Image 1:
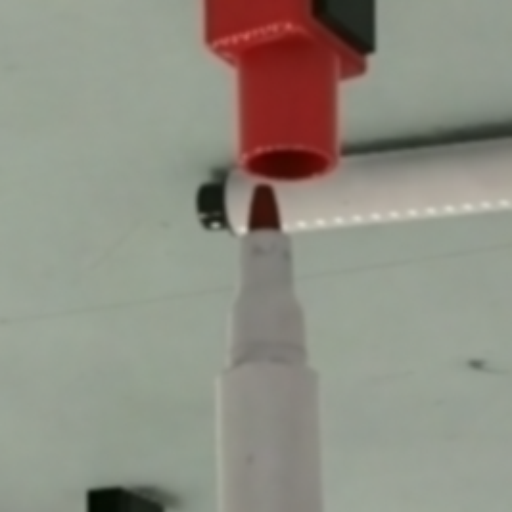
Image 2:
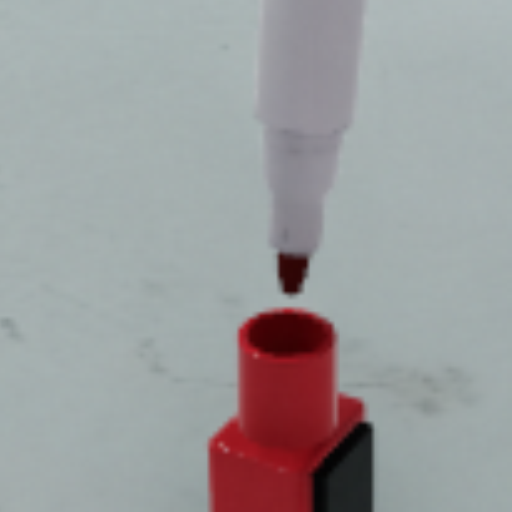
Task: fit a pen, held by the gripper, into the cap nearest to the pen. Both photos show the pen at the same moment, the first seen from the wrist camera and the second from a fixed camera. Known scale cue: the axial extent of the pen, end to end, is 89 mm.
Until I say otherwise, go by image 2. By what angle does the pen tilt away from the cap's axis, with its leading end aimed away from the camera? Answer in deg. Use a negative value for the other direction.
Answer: -2
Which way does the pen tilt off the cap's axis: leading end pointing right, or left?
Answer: left
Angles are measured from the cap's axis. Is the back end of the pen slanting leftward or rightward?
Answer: It slants rightward.
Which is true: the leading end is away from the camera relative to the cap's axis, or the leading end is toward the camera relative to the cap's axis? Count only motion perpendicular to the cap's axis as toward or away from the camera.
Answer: away
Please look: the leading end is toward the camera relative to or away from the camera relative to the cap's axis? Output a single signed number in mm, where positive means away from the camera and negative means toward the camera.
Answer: 3
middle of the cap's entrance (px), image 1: (288, 164)
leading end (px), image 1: (263, 185)
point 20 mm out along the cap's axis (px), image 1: (291, 378)
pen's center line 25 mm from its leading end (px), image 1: (270, 453)
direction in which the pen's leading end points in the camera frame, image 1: [-0.03, -0.97, 0.22]
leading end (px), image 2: (290, 293)
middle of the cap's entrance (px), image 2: (286, 334)
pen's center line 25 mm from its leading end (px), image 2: (310, 42)
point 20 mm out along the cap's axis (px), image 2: (283, 140)
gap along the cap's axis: 3 mm
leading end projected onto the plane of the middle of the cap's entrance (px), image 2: (290, 317)
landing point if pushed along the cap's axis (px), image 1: (262, 157)
